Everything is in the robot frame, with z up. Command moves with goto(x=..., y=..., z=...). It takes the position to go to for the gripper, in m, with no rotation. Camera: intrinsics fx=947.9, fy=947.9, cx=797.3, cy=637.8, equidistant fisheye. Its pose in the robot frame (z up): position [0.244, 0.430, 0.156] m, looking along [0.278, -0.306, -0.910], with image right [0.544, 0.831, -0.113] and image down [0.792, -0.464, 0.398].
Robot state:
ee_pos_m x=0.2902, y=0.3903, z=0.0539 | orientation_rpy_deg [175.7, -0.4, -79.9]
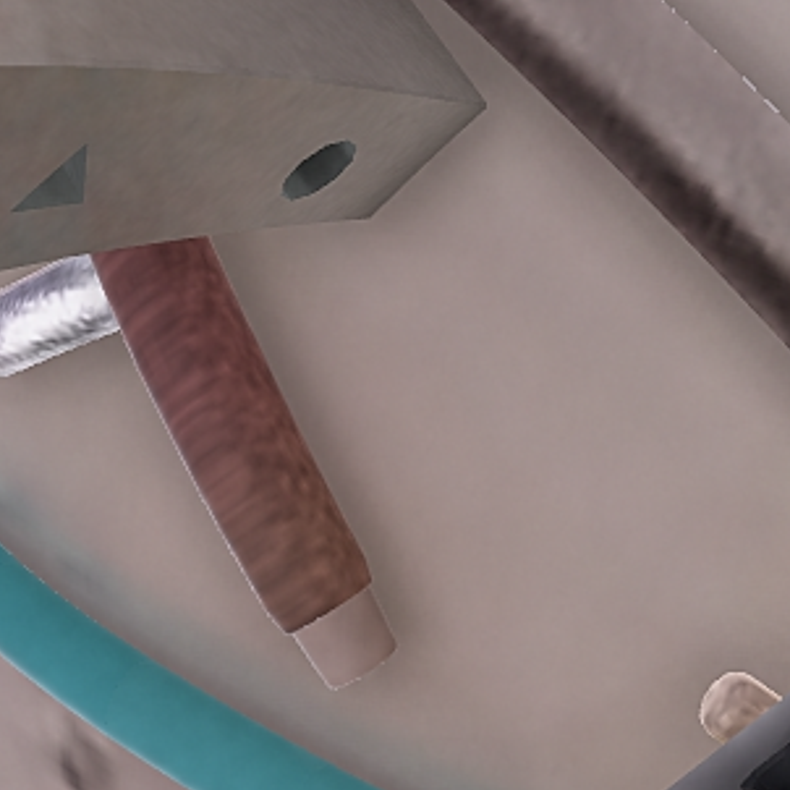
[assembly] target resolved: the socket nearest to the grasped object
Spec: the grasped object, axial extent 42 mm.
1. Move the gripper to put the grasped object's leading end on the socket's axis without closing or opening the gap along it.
goto(x=0.2902, y=0.3895, z=0.0563)

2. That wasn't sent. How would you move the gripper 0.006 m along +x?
goto(x=0.2962, y=0.3903, z=0.0539)
